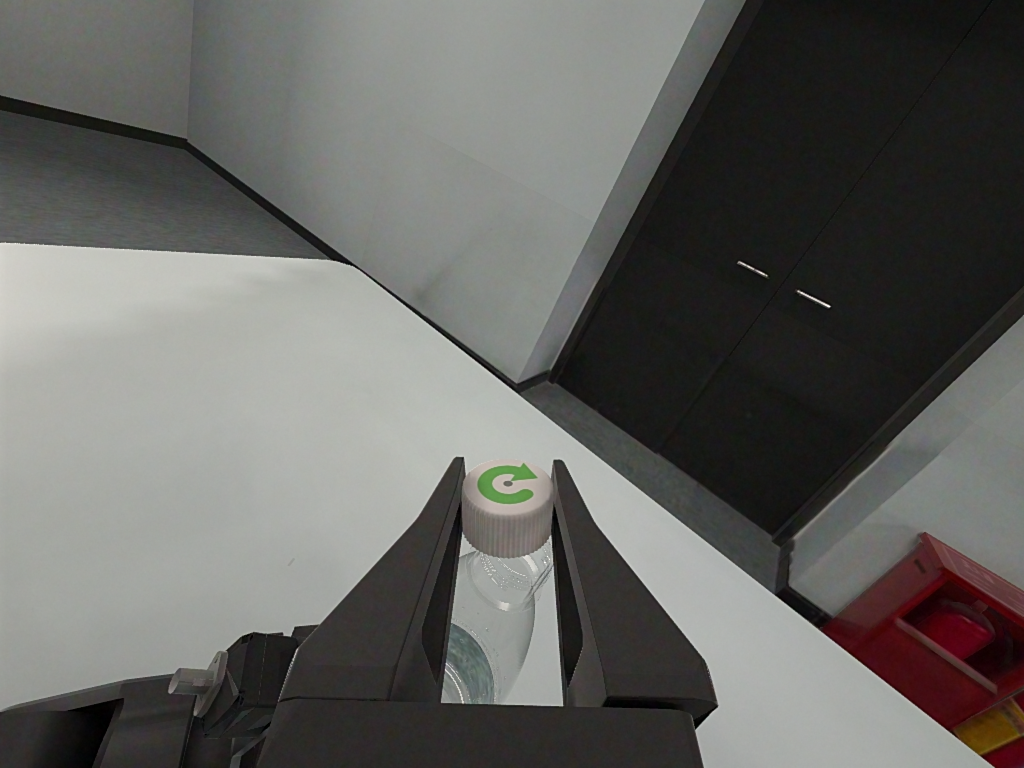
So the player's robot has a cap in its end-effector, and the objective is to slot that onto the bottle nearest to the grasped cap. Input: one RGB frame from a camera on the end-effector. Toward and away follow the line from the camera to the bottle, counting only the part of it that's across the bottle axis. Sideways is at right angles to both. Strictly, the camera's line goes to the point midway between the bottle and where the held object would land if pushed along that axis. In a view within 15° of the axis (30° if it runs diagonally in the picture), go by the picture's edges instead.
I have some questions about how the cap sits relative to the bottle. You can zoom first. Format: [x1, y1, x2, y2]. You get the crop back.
[380, 390, 610, 620]
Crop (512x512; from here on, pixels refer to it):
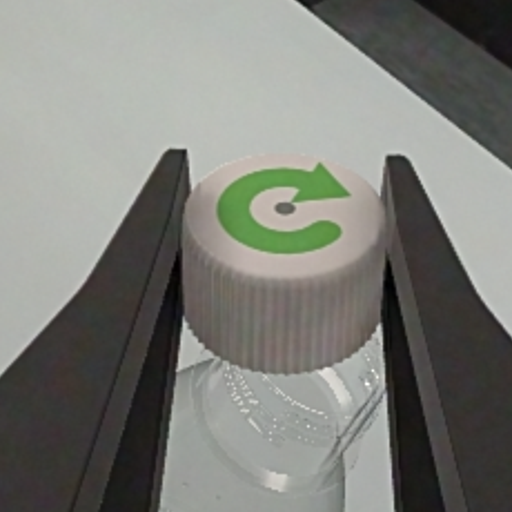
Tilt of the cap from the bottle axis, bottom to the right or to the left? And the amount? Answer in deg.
Right, 21°
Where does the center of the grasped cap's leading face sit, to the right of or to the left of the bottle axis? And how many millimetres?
Left, 8.6 mm
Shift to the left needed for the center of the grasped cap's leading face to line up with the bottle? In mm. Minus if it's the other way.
-8.6
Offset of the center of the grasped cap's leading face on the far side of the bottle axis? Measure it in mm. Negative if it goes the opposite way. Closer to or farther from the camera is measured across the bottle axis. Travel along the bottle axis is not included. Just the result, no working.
-9.1
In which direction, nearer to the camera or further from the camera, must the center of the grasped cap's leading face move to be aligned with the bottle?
Further
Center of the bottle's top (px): (315, 345)
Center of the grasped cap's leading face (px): (282, 296)
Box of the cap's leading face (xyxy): [181, 230, 383, 375]
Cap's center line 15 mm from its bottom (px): (284, 218)
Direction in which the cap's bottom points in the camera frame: [-0.03, 0.91, 0.42]
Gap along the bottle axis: 13.3 mm
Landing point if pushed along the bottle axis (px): (251, 350)
